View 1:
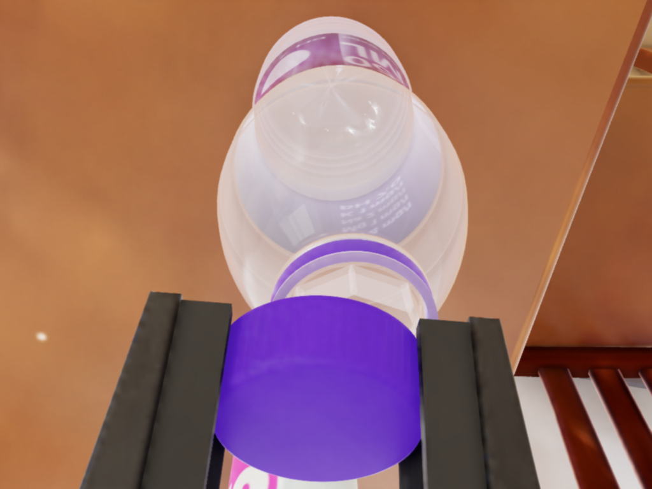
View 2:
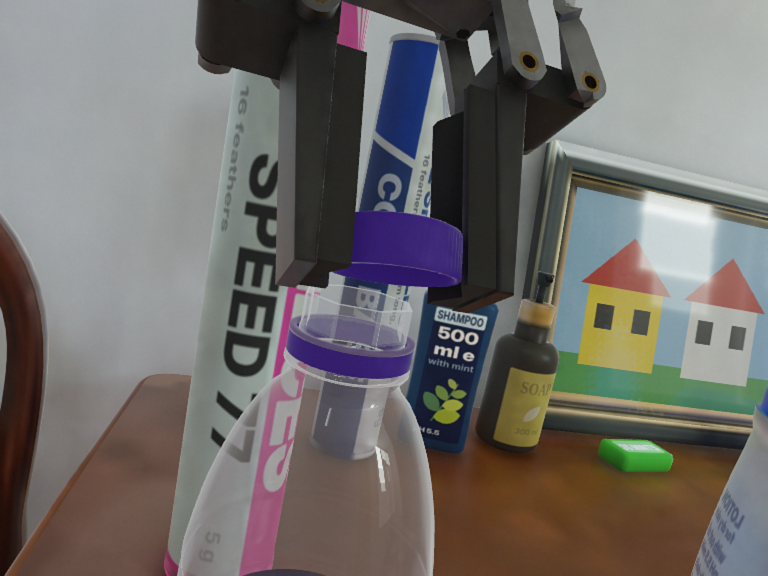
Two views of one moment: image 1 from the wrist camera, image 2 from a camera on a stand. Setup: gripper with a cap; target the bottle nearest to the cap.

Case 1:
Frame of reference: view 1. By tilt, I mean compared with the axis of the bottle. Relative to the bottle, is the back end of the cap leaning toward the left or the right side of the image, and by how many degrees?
Toward the left side, 3 degrees

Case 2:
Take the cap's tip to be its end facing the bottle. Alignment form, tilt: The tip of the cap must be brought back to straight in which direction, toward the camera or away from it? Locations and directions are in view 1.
The tip must be brought back 17° away from the camera.

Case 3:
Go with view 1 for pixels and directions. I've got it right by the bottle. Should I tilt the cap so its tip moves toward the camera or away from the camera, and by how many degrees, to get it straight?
Tip away from the camera, 17°

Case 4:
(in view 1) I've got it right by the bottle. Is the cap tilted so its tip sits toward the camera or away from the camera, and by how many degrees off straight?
Tip toward the camera, 17°

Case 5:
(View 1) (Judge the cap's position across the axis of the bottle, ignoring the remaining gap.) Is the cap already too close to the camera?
Yes

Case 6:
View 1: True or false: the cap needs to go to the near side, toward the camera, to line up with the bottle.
False

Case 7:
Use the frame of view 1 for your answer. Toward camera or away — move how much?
3.7 mm away from the camera.

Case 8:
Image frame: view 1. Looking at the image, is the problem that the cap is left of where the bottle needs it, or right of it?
It's left of it.

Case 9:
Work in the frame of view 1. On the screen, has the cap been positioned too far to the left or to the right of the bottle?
It has been positioned too far to the left.
